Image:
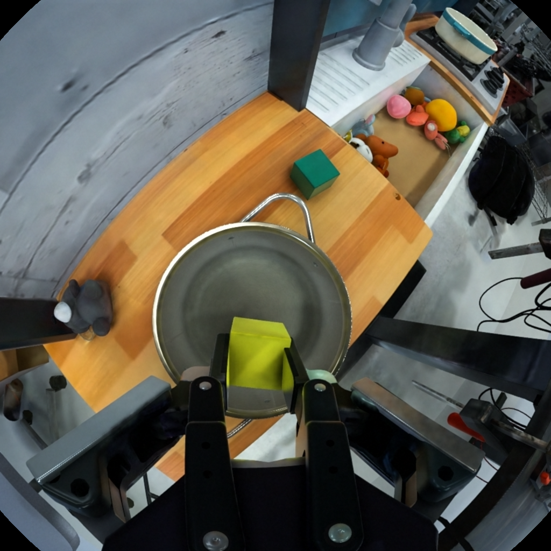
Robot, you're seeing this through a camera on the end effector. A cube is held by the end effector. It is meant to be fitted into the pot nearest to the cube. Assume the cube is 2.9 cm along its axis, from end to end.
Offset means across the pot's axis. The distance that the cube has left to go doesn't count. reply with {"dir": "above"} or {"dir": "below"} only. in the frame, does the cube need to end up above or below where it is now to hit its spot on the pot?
{"dir": "above"}
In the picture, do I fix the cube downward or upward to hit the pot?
Fix it upward in the picture.
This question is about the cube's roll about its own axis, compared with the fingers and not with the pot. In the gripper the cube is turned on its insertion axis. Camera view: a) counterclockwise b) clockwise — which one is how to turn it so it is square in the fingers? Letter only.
a
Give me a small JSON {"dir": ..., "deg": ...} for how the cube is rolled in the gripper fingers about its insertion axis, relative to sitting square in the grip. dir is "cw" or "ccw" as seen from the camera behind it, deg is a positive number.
{"dir": "cw", "deg": 6}
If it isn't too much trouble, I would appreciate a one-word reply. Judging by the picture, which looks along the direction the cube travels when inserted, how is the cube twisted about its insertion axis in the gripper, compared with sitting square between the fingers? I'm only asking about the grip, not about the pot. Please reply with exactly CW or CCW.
CW
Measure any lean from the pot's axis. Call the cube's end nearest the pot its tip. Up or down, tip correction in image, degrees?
Down 8°
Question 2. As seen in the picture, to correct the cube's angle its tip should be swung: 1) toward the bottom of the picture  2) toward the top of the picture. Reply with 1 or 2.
1
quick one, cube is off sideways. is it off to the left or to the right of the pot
to the right
